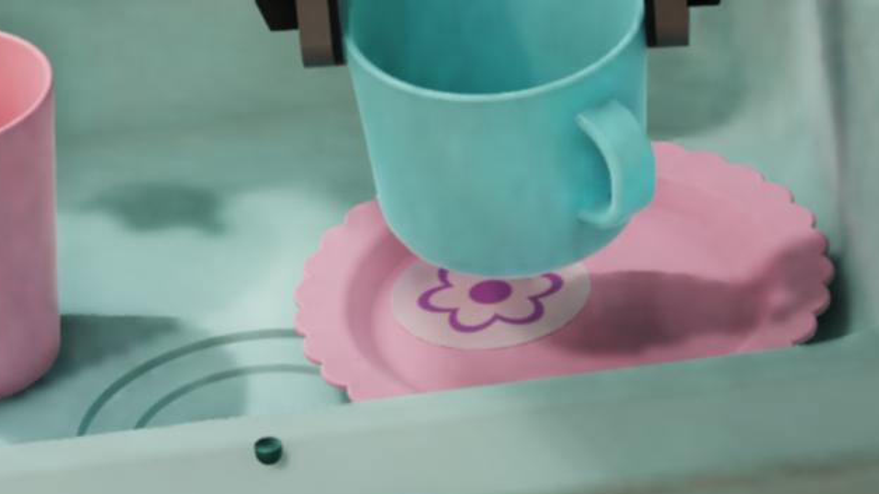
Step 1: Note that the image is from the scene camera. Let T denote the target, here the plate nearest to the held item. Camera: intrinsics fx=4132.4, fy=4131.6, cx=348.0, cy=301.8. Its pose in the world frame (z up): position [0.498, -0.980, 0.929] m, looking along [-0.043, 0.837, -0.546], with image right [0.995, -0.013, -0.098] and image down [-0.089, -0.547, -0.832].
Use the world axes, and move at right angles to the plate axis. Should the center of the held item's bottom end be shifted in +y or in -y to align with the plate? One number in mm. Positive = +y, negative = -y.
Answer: 3.9

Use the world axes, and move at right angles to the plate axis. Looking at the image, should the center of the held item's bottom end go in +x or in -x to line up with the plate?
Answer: +x

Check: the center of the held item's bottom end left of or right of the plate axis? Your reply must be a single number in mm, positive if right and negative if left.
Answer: -4.8

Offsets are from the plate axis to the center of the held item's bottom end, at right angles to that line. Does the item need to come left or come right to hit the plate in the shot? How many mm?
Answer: Right, 4.8 mm

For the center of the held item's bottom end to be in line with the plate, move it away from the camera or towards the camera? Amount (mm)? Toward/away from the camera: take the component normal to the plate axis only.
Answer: away, 3.9 mm

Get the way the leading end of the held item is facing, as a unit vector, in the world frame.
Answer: [0.01, 0.11, -0.99]

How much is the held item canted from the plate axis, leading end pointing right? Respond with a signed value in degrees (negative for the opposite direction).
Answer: 1

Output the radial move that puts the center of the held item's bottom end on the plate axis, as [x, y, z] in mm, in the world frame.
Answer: [4.9, 3.9, 0.0]

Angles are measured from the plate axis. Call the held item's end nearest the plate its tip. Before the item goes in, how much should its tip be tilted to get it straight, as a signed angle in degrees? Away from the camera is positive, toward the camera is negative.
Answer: -6°

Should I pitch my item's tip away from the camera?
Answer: No.
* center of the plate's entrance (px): [550, 284]
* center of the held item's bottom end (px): [514, 210]
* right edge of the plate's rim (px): [780, 264]
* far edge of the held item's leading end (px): [508, 138]
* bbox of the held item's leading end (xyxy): [397, 137, 631, 285]
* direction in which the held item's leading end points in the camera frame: [0.11, 0.76, 0.64]
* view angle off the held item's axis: 51°
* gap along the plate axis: 17.8 mm
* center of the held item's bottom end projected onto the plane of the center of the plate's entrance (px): [522, 299]
